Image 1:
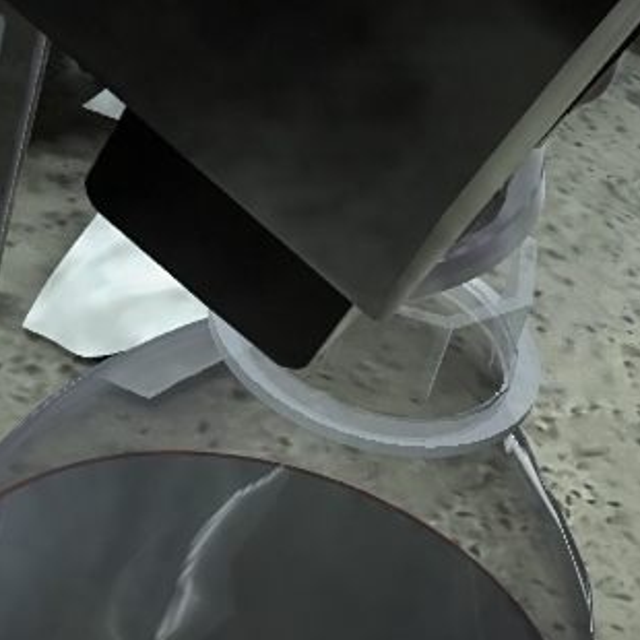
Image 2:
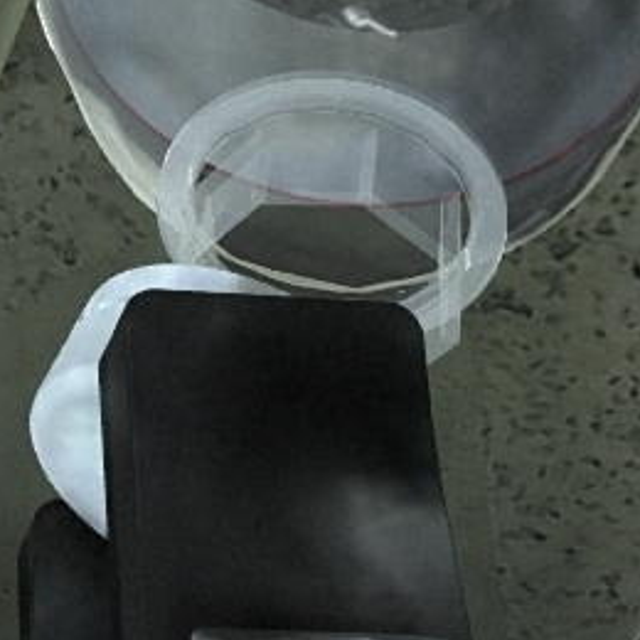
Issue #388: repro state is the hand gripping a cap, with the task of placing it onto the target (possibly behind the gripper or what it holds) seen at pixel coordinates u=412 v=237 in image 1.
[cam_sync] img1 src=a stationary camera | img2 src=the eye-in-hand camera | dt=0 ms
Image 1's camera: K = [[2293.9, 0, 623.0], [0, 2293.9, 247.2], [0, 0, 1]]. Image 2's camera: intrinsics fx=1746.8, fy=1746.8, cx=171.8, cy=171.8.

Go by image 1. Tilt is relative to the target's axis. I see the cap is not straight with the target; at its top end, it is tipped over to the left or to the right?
It is tipped to the left.
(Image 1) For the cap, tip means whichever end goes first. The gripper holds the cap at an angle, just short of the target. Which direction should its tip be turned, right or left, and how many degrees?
Left, 16 degrees
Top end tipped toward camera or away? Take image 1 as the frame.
toward
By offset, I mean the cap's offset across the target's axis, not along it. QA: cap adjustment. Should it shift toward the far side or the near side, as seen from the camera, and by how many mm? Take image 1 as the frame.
Far side, 4.2 mm
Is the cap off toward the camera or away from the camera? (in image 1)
toward the camera
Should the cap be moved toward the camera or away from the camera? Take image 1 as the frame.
away from the camera
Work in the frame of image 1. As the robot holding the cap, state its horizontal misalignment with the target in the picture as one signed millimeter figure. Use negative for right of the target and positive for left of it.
+4.6 mm
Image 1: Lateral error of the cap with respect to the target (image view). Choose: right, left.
Left
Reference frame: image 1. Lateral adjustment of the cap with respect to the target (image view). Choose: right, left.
Right
